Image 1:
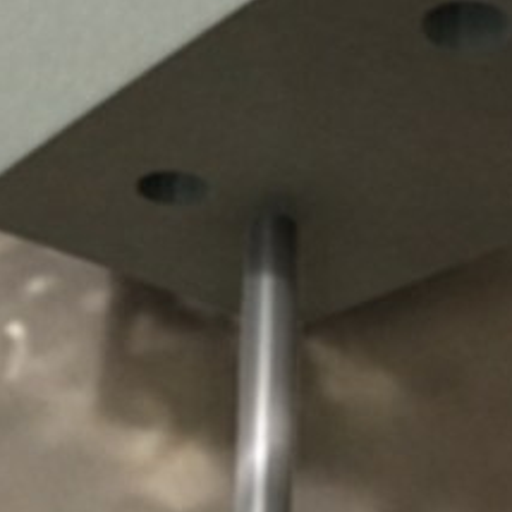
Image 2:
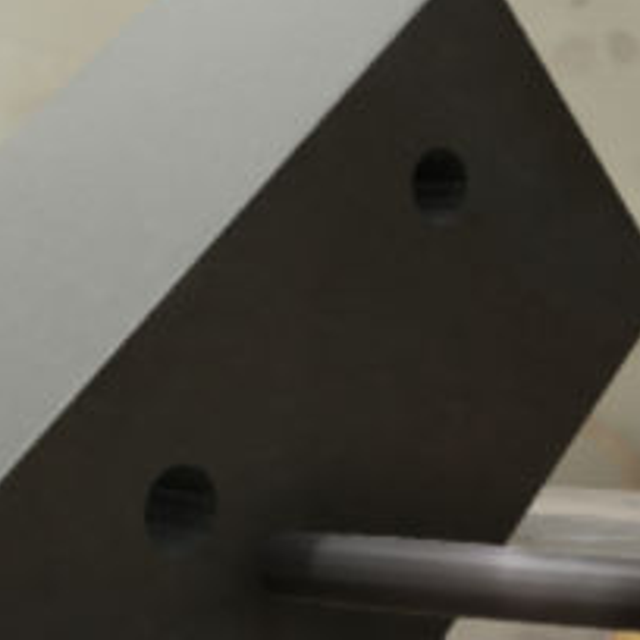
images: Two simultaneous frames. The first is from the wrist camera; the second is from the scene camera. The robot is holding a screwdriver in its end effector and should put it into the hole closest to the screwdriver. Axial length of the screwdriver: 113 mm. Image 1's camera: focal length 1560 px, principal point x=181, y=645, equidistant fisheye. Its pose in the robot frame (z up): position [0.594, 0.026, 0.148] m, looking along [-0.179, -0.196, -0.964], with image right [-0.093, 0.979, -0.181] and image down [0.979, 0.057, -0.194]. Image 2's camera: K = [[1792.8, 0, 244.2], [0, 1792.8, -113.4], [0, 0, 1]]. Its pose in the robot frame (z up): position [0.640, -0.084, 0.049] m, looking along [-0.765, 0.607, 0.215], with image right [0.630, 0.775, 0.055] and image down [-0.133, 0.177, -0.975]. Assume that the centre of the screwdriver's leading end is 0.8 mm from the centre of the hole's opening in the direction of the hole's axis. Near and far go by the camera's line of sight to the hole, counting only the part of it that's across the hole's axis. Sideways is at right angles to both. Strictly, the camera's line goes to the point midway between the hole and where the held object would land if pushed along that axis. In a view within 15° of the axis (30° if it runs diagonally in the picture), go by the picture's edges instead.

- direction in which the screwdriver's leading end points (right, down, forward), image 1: [0.04, -0.96, 0.28]
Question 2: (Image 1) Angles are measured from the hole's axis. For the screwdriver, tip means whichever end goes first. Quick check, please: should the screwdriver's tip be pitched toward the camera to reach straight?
Yes
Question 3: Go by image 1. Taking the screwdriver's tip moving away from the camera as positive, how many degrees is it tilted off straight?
6°
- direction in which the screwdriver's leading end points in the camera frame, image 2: [-0.68, 0.21, 0.70]
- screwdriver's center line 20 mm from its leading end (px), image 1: x=268, y=430
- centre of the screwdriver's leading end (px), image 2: x=271, y=564
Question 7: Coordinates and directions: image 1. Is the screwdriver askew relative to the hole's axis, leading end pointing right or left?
left
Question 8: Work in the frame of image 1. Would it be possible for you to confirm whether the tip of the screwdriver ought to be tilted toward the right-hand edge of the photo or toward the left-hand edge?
It ought to be tilted toward the right-hand edge.
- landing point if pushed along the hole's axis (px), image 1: x=273, y=210
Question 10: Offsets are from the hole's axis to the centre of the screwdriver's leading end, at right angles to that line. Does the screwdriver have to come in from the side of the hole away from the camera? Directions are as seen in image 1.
Yes
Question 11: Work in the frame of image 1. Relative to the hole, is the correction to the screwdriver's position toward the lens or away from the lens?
Toward the lens
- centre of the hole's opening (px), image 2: x=181, y=509
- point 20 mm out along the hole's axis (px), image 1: x=149, y=410
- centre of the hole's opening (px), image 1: x=173, y=188
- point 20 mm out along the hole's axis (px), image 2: x=372, y=550
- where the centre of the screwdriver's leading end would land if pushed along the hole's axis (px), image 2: x=264, y=562
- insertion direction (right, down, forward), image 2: [-0.63, 0.13, 0.77]
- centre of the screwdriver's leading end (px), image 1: x=273, y=218
